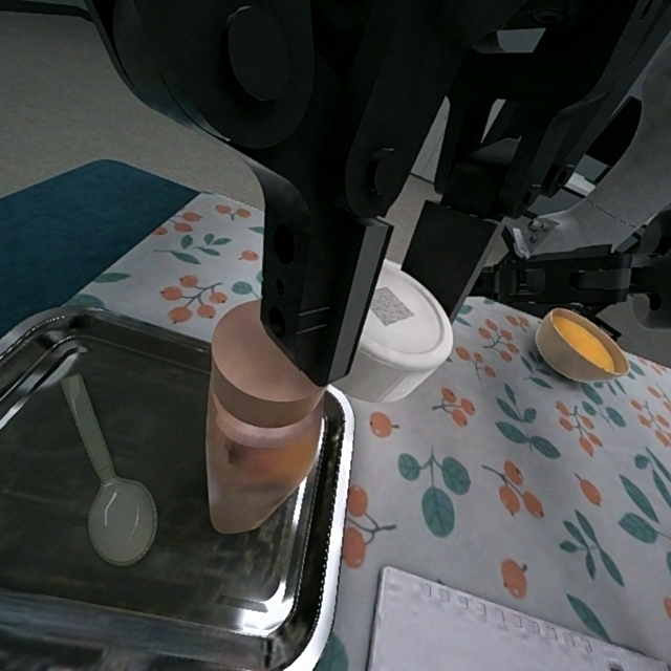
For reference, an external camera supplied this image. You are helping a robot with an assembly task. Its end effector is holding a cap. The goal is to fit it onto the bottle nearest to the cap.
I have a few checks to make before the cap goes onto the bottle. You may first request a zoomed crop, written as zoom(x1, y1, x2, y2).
zoom(200, 150, 590, 540)
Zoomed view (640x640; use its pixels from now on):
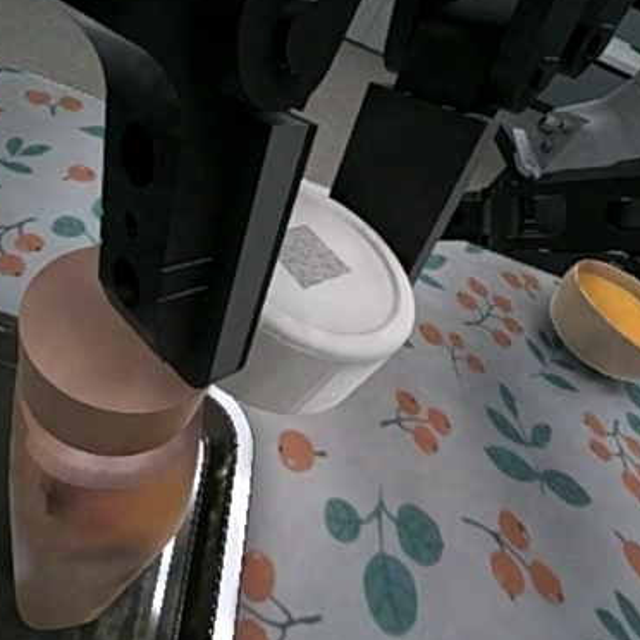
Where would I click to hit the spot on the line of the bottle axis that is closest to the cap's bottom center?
(134, 305)
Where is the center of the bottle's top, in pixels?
(130, 317)
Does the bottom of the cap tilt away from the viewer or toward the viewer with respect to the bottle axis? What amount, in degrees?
2 degrees toward
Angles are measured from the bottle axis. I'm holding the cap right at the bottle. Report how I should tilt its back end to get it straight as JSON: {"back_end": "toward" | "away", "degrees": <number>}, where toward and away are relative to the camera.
{"back_end": "toward", "degrees": 2}
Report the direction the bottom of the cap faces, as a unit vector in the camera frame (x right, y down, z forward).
[-0.37, 0.62, 0.70]
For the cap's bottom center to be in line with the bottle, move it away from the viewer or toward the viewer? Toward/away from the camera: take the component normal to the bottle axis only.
Toward
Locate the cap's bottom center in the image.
(265, 316)
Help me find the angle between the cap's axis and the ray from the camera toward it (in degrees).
47
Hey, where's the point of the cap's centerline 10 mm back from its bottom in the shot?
(289, 282)
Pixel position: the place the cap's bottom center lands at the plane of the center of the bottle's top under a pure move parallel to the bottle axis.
(258, 327)
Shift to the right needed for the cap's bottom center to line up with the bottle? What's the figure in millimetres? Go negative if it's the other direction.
-22.4
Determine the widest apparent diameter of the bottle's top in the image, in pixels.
213
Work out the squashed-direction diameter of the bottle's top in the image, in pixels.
166
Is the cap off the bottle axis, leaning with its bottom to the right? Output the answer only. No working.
No
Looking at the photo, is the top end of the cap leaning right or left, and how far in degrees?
Right, 3°
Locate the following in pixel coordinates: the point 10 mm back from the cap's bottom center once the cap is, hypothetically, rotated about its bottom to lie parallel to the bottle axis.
(286, 282)
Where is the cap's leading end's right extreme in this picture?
(358, 364)
